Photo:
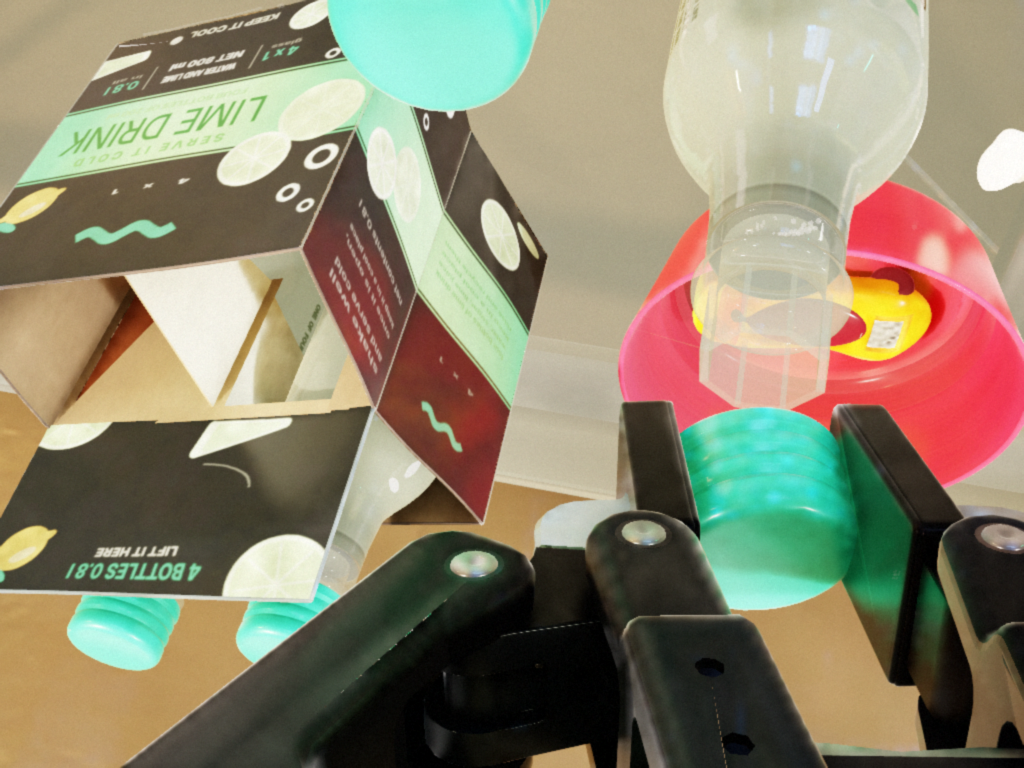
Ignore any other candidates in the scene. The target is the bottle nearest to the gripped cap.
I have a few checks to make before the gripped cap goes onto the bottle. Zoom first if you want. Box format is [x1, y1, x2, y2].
[550, 220, 960, 630]
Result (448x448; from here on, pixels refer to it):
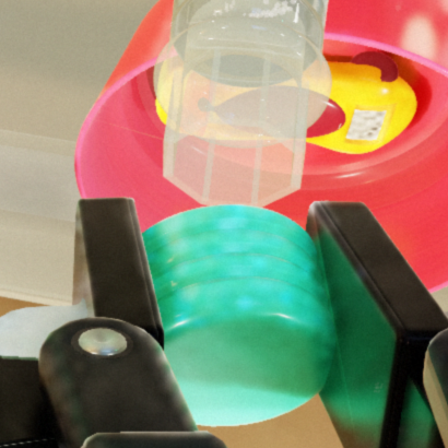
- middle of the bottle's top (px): (232, 164)
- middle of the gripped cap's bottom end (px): (215, 266)
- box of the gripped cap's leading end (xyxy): [115, 199, 316, 326]
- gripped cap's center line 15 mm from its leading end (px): (232, 362)
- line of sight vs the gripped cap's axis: 52°
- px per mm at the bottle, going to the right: 7.3
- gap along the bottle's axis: 19.3 mm
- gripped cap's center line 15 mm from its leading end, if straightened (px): (204, 365)
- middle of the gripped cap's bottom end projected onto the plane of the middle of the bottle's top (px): (227, 155)
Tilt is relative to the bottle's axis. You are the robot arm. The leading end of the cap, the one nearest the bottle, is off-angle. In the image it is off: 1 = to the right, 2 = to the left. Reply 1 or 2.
2
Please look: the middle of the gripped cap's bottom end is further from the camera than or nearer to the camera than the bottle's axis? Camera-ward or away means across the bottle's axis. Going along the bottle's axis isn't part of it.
nearer
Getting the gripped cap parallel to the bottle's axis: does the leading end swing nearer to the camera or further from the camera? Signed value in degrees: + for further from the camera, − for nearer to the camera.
-4
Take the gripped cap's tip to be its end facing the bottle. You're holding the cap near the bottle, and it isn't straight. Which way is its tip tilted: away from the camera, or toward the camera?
away
